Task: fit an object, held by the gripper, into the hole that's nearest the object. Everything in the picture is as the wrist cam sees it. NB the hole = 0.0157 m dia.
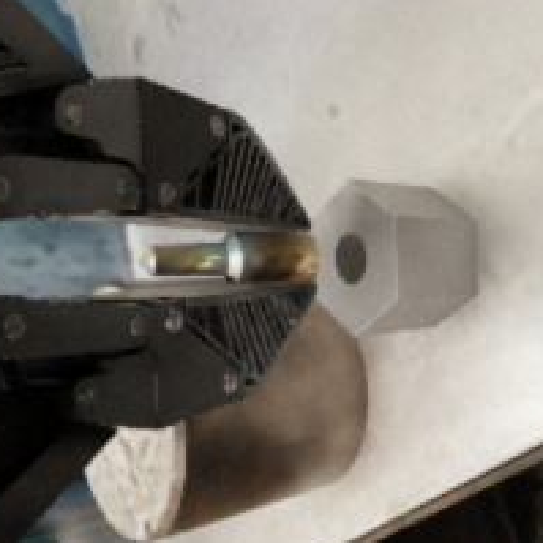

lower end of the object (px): (307, 257)
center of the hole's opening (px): (350, 258)
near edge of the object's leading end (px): (319, 257)
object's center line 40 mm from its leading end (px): (157, 260)
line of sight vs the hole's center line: 53°
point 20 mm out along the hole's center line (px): (291, 259)
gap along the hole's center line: 12.7 mm
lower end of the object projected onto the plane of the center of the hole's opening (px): (343, 256)
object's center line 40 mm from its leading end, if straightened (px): (166, 258)
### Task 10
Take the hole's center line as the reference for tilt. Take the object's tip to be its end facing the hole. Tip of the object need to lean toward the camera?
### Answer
No
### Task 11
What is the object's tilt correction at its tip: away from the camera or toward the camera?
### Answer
The tip needs 8° away from the camera.
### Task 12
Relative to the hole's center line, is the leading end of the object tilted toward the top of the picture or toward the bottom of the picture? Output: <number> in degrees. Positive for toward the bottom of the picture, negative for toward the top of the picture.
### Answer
-1
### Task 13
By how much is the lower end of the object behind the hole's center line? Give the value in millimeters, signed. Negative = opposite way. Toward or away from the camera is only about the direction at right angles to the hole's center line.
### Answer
3.5
